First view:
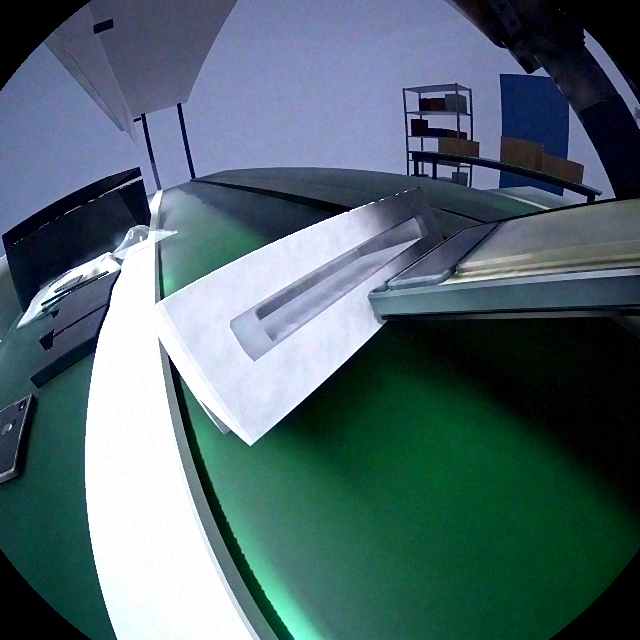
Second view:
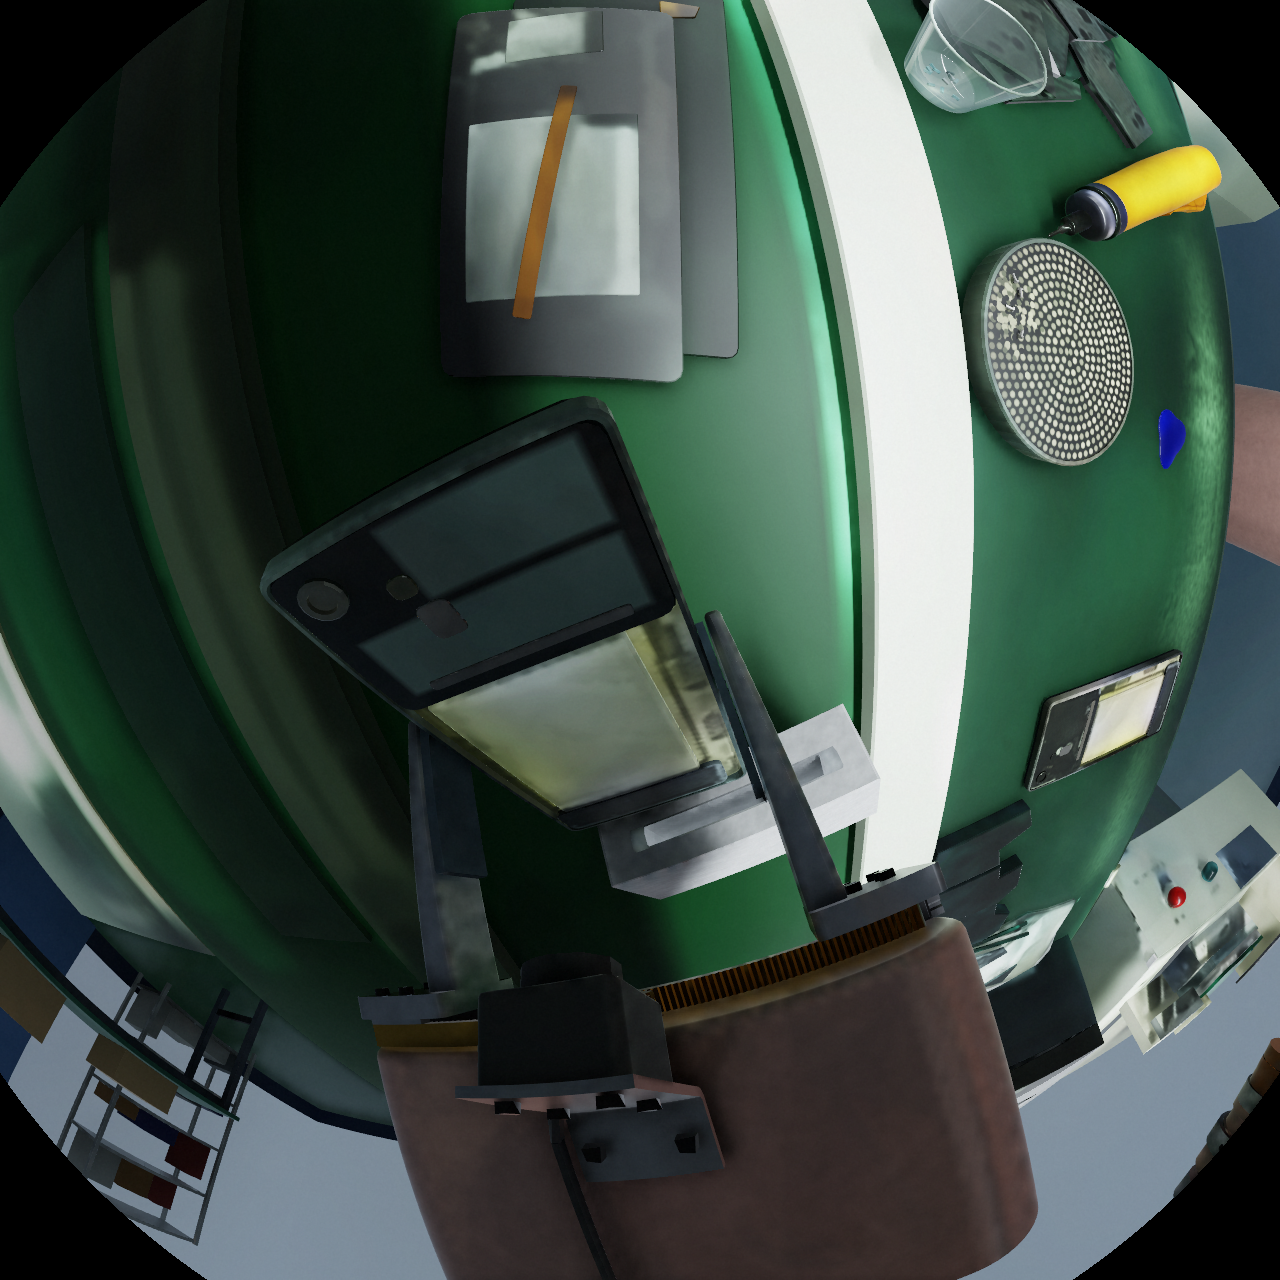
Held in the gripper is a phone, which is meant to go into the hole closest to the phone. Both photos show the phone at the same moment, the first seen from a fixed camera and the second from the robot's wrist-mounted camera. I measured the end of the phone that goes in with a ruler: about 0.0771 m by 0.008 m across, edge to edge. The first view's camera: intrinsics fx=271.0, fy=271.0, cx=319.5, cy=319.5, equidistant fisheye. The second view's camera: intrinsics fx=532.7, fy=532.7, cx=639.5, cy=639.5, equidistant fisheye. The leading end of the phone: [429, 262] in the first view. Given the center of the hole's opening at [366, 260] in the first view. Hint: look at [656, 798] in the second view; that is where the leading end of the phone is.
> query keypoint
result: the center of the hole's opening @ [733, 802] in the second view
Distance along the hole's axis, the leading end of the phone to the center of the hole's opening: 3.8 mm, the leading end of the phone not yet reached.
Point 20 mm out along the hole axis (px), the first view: [422, 242]
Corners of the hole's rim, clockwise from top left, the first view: [253, 310], [414, 217], [423, 236], [272, 344]
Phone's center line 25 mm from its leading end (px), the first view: [489, 251]
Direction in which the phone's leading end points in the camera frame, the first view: [-0.54, 0.01, 0.84]
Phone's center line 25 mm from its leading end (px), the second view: [638, 777]
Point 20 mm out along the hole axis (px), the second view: [721, 789]
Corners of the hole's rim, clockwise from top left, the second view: [642, 827], [820, 753], [828, 772], [648, 846]
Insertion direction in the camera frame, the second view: [0.38, 0.51, 0.77]
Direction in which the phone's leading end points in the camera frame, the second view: [0.30, 0.56, 0.78]
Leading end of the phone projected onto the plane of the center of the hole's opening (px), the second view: [659, 800]
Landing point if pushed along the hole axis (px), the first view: [420, 264]
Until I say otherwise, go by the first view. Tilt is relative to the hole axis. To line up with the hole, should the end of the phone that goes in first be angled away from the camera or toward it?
toward
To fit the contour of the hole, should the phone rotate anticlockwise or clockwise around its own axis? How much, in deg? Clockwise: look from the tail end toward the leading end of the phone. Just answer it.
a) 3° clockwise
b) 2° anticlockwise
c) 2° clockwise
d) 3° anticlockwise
b
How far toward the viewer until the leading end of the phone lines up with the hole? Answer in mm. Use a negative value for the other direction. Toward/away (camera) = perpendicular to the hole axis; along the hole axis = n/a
31
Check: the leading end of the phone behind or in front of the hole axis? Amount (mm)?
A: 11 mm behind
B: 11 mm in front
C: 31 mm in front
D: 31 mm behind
D
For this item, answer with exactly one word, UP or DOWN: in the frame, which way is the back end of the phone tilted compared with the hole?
DOWN
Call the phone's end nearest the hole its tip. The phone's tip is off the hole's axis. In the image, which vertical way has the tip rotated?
Up
